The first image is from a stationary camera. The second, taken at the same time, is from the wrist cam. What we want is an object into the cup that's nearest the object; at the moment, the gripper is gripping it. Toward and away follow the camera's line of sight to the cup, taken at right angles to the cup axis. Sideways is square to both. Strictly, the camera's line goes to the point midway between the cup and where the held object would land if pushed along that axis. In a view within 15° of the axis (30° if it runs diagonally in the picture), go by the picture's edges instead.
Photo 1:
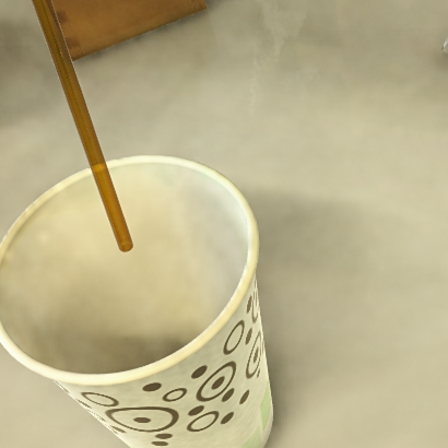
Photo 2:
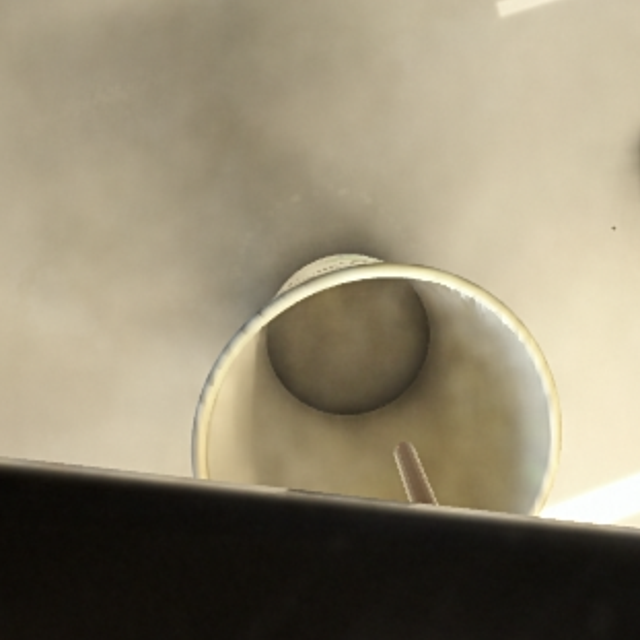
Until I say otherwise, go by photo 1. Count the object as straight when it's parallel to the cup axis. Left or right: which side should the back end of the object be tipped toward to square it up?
Left
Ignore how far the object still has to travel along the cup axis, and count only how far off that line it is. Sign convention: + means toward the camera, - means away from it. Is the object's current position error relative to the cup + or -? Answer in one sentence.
The error is +.
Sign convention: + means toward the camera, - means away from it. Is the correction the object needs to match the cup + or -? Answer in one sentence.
The correction is -.
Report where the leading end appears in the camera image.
(126, 247)
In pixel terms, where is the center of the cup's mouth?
(120, 255)
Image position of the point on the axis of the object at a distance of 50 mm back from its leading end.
(83, 124)
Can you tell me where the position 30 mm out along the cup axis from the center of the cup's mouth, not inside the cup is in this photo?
(90, 196)
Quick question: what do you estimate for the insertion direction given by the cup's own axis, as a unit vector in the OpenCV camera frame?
[0.21, 0.66, 0.72]
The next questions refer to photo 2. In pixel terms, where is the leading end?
(403, 450)
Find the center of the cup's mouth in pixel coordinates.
(383, 449)
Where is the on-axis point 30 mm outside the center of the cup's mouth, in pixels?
(399, 498)
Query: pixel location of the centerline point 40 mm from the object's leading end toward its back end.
(422, 500)
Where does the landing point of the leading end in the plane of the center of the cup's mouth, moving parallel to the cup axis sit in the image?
(400, 442)
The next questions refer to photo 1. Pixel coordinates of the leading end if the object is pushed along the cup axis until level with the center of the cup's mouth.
(131, 258)
